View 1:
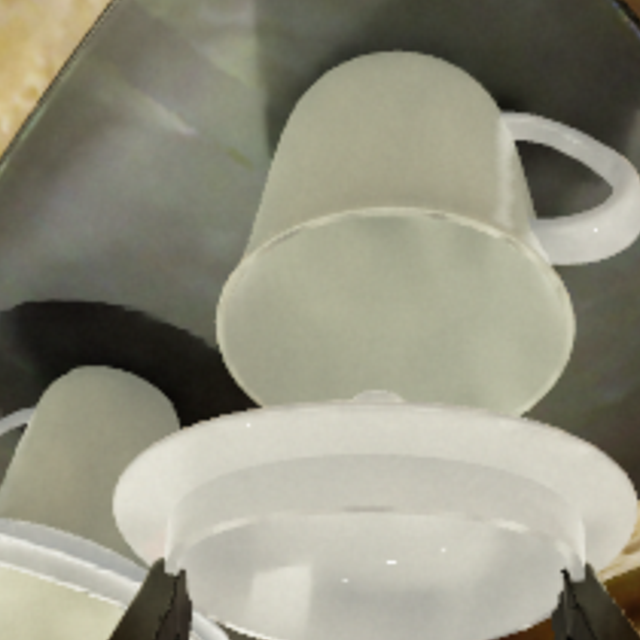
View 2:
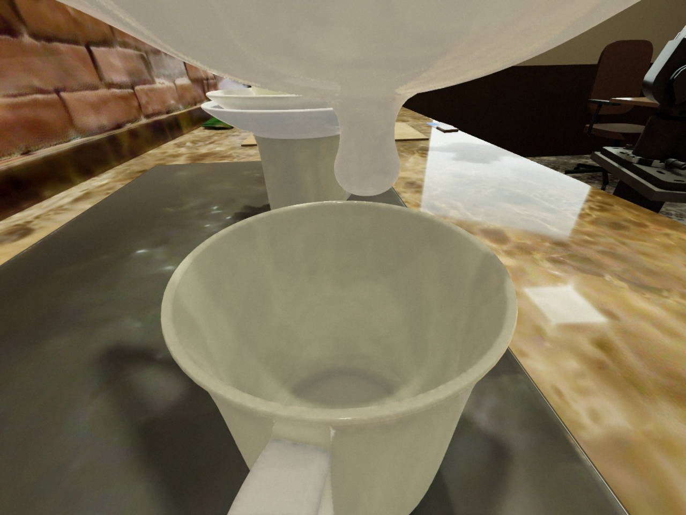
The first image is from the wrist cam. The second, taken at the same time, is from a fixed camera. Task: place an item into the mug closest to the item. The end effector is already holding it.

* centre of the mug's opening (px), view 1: (394, 351)
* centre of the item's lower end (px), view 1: (377, 399)
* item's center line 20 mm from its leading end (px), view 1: (376, 477)
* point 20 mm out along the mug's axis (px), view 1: (393, 417)
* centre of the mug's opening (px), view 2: (338, 260)
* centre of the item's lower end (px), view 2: (366, 192)
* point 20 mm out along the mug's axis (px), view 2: (336, 189)
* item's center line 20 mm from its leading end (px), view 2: (367, 94)
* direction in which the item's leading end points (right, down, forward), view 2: [0.04, 0.84, 0.55]
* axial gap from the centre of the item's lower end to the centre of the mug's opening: 19.8 mm
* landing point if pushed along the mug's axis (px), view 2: (365, 262)
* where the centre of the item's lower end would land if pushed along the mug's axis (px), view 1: (379, 333)
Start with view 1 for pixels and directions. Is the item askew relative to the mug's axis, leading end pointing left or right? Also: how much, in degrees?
1° left
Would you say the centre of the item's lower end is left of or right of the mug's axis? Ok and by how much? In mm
3.7 mm left
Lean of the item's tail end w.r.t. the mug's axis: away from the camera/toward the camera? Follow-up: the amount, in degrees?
1° away
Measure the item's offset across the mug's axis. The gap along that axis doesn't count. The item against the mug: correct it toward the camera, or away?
away
